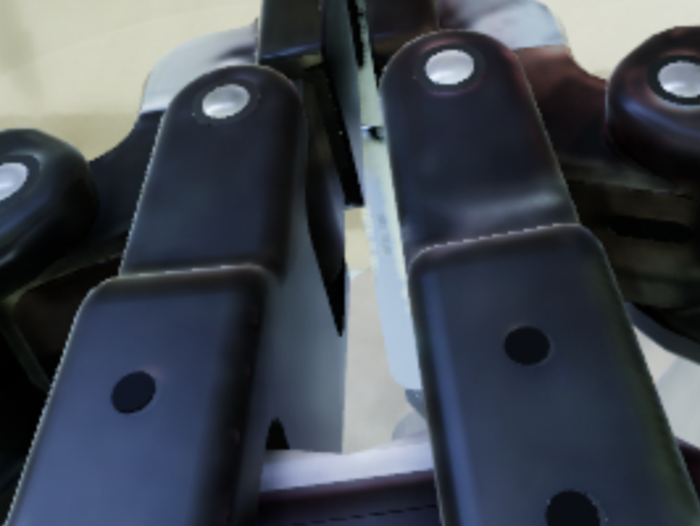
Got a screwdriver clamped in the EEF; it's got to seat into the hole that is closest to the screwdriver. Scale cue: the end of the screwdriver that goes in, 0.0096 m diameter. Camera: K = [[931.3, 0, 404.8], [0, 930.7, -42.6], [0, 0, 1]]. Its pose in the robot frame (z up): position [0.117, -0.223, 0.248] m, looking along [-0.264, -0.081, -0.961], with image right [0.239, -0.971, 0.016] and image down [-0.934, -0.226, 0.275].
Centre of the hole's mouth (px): [432, 436]
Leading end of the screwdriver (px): [429, 420]
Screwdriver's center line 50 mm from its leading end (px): [389, 176]
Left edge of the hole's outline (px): [391, 444]
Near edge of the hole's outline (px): [437, 469]
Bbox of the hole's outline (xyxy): [391, 405, 473, 469]
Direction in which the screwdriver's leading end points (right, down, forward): [0.12, 0.89, 0.43]
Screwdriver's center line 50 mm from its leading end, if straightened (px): [382, 143]

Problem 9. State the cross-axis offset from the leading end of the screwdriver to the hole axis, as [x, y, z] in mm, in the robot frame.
[0.0, 0.0, -1.0]

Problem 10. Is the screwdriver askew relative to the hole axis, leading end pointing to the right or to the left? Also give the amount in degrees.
Left, 0.2°

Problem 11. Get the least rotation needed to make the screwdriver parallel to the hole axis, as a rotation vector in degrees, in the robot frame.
[-4, 9, 1]

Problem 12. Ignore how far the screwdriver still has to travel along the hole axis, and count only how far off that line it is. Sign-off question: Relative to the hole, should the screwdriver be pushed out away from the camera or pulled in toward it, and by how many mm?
Out away from the camera, 1.0 mm

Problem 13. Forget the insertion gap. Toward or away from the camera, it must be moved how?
Away from the camera

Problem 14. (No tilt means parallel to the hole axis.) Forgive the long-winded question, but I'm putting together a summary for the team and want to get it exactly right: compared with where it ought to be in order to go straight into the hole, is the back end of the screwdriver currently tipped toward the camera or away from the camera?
Toward

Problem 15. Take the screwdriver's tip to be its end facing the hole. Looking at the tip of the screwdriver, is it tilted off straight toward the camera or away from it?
Away
